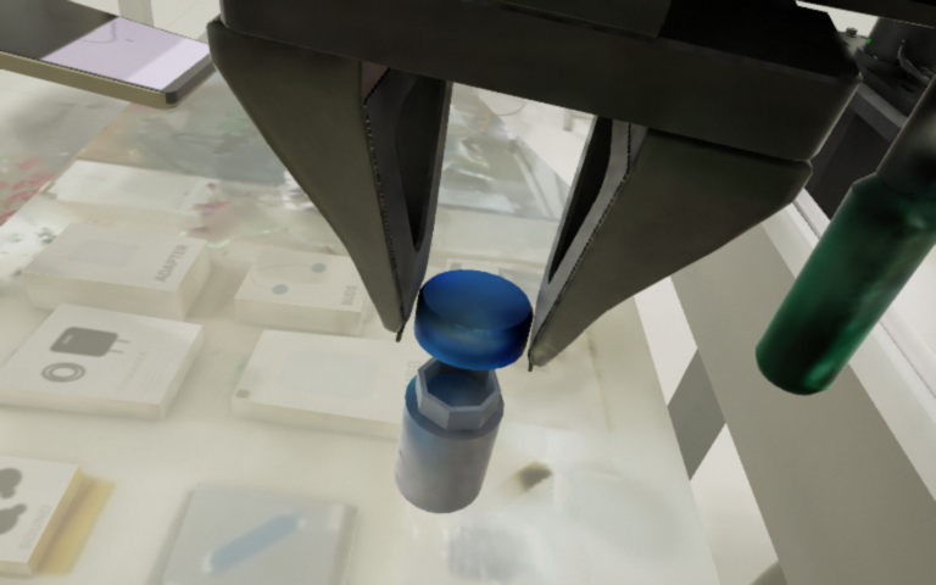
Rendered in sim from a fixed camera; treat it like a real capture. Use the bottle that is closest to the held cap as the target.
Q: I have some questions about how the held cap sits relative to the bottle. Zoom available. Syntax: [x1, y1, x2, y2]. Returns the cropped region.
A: [360, 250, 560, 450]
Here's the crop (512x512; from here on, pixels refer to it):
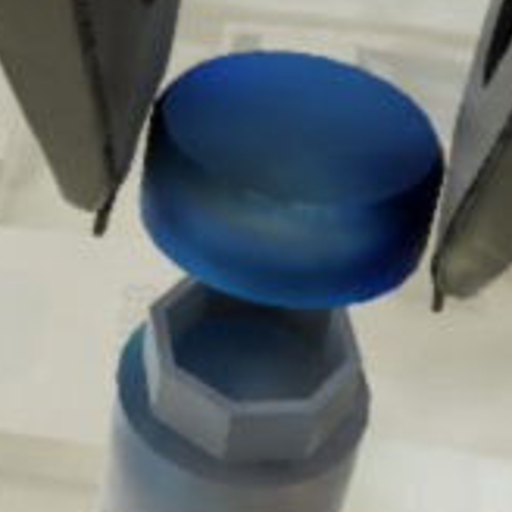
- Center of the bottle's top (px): (255, 333)
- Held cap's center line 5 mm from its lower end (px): (292, 169)
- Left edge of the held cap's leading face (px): (140, 185)
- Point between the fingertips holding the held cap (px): (285, 202)
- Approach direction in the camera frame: [-0.16, 0.77, 0.62]
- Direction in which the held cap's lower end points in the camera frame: [-0.15, 0.84, 0.53]
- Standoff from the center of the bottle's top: 1.5 cm
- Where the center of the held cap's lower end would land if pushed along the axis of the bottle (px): (257, 333)
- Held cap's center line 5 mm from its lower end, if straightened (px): (292, 172)
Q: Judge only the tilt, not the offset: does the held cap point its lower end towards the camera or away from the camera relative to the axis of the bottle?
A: Towards
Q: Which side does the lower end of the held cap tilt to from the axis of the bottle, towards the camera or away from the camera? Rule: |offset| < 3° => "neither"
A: Towards
